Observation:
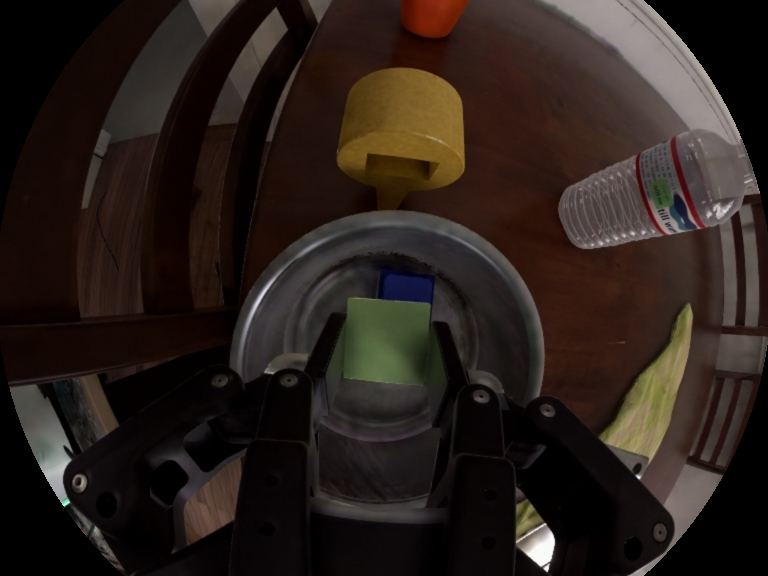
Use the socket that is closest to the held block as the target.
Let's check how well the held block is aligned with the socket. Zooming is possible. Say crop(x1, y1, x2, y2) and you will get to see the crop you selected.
crop(270, 90, 590, 410)
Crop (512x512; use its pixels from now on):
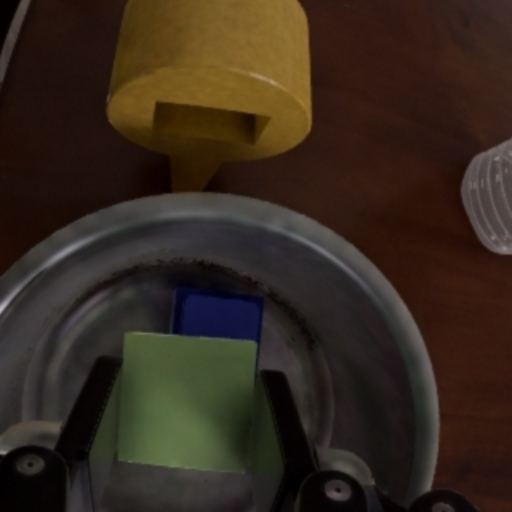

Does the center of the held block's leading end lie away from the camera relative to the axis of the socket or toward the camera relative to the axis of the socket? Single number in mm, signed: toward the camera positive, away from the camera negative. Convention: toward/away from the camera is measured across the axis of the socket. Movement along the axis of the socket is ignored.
+4.9

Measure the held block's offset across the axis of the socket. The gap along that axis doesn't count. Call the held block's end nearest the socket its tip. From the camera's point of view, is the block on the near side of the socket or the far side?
The near side.
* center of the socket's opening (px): [208, 123]
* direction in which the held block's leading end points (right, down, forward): [0.07, -1.00, 0.03]

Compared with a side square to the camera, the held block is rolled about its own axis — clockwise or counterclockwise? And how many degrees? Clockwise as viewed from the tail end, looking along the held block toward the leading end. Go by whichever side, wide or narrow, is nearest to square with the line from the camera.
5 deg counterclockwise
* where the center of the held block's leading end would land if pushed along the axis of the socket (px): [210, 116]
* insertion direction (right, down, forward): [0.09, -1.00, 0.02]

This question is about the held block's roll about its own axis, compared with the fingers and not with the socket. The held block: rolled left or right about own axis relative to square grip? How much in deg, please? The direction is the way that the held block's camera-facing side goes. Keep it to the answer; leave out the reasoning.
6 deg left
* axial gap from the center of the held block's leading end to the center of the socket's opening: 61.3 mm
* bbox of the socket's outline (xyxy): [151, 100, 272, 145]
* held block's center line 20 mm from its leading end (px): [187, 414]
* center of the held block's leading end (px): [193, 336]
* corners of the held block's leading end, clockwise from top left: [124, 332], [140, 332], [252, 340], [257, 342]

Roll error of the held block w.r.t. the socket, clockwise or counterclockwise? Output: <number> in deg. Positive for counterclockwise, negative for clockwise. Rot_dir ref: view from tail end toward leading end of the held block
+11

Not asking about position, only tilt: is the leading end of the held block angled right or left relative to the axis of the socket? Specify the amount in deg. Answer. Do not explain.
1 deg left
